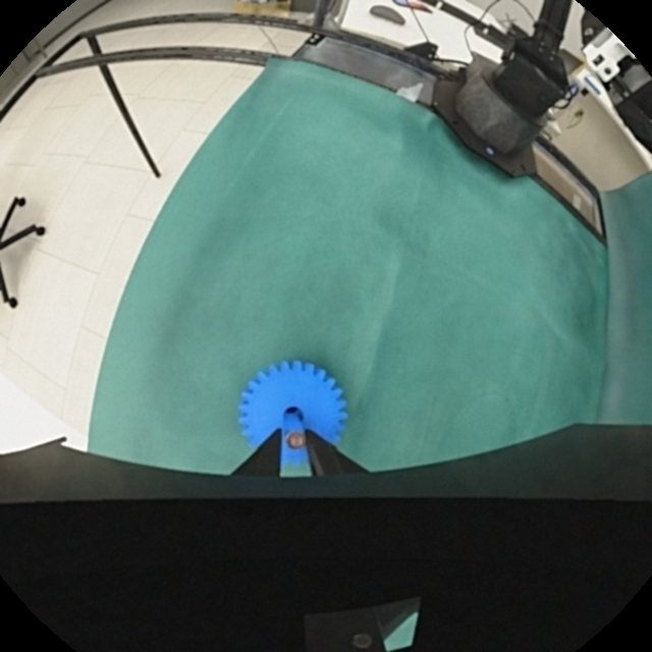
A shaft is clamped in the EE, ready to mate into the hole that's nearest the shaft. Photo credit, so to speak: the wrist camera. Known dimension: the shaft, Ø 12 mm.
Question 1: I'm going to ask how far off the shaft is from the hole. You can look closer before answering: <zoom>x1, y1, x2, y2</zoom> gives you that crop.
<zoom>230, 360, 340, 470</zoom>
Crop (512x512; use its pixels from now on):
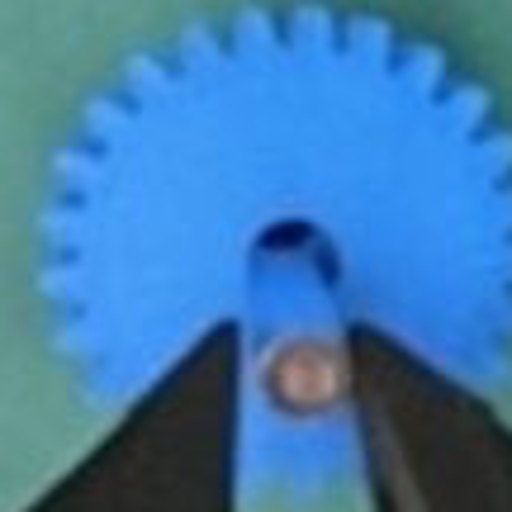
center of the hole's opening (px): [294, 262]
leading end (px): [283, 284]

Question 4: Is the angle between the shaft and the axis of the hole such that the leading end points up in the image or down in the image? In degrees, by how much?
1° up
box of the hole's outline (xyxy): [251, 220, 337, 303]

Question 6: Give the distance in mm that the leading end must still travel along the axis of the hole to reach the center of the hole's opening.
Can't tell exactly when looking along the axis: probably 0 to 6 mm. A look from the side would settle it.

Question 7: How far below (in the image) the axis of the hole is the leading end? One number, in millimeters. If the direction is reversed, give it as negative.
3.5
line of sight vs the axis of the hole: 12°
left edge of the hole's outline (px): [251, 262]
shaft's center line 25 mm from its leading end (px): [293, 325]
